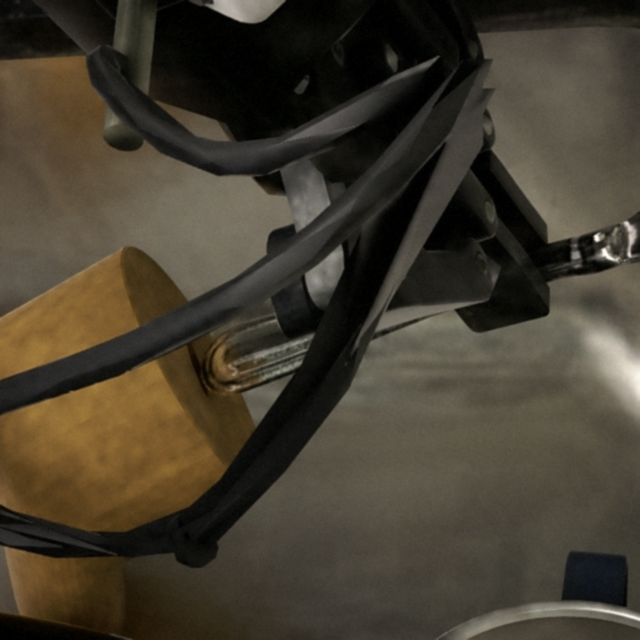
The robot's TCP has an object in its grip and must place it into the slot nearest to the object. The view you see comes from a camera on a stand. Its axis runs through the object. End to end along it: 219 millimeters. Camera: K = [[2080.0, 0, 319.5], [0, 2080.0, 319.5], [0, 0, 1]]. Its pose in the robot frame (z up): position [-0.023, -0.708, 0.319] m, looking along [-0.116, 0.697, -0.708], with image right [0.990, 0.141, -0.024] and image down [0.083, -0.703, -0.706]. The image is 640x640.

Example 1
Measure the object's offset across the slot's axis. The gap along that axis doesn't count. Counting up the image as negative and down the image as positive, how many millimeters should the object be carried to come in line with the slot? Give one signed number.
-1.4 mm

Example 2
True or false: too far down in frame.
True

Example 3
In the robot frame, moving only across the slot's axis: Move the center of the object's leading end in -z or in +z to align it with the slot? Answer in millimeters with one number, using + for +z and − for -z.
-1.1

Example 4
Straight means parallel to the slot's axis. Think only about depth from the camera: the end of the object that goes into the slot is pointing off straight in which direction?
Away from the camera

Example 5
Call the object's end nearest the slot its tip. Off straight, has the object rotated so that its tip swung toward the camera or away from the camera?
Away from the camera

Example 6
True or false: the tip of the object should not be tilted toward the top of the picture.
True

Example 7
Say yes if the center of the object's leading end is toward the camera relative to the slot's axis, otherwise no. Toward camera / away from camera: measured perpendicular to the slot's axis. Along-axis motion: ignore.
Yes

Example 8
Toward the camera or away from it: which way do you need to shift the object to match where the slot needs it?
Away

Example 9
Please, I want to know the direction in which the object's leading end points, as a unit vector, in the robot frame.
[-0.88, -0.01, -0.47]

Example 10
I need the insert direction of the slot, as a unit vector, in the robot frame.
[-0.83, -0.36, -0.43]

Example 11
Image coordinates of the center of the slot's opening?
(196, 365)

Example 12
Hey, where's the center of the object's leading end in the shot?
(202, 368)

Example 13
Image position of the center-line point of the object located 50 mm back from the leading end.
(366, 318)

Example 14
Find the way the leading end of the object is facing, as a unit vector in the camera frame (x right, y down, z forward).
[-0.87, 0.27, 0.42]

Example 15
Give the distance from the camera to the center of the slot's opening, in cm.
56.0 cm

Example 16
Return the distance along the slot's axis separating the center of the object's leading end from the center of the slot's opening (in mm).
1.7 mm

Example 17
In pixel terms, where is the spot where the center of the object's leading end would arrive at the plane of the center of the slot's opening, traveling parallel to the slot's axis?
(197, 371)

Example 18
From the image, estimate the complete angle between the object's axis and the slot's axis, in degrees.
20 degrees
